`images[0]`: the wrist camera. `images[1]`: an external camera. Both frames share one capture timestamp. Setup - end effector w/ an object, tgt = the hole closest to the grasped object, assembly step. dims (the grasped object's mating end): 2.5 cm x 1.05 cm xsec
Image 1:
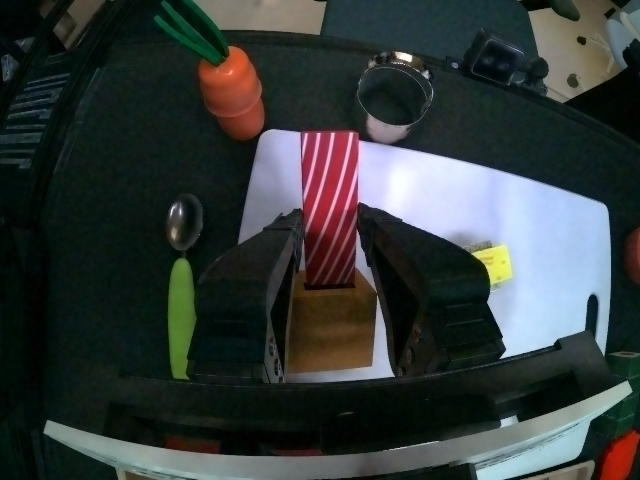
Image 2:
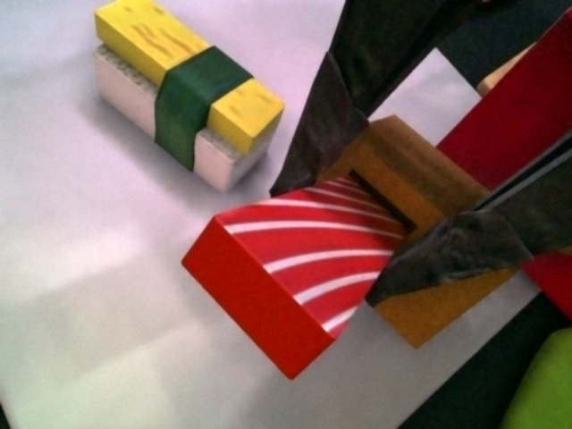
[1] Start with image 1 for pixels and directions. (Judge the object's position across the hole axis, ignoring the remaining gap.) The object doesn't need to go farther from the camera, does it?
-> No, it doesn't.
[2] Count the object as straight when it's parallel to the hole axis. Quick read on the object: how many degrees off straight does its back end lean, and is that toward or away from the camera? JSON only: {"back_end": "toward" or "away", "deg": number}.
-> {"back_end": "toward", "deg": 13}
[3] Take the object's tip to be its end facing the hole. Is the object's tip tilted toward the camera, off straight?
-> No.
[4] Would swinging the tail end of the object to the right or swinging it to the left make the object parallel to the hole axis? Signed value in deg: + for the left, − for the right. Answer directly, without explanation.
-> 0
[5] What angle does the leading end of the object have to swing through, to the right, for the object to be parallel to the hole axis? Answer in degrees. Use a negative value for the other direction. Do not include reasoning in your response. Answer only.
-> 0
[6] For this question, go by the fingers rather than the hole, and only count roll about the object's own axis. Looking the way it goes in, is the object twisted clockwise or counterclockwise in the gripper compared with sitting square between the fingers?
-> It's twisted counterclockwise in the gripper.
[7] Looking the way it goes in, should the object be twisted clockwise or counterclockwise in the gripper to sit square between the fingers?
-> It should be twisted clockwise in the gripper.
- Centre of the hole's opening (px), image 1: (329,285)
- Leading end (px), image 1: (329,279)
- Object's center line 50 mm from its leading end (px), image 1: (329,187)
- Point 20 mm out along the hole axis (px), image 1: (329,248)
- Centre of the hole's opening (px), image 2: (372,210)
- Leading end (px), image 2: (367,213)
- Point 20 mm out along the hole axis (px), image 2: (345,230)
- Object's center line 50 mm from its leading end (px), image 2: (311,253)
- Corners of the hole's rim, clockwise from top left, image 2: (352,168), (417,226), (393,251), (332,195)
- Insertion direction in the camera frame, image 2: [0.54, -0.29, 0.79]
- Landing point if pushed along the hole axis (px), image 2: (370,211)
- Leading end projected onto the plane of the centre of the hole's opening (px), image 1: (329,284)
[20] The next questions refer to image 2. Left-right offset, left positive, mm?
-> 0.7 mm
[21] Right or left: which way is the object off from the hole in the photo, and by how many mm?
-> Left, 0.7 mm
